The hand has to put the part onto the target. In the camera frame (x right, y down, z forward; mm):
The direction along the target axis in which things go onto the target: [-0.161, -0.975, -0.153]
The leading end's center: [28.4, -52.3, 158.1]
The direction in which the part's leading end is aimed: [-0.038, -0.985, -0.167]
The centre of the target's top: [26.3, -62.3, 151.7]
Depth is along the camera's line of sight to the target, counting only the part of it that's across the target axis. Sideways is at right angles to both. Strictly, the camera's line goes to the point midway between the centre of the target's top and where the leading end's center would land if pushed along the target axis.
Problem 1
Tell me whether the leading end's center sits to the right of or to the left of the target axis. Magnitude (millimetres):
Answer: 0.6 mm left
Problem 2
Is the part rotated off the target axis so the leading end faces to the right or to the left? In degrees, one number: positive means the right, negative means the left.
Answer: 7
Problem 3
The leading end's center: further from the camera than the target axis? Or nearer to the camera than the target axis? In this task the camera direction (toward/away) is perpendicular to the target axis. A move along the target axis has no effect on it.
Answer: Further
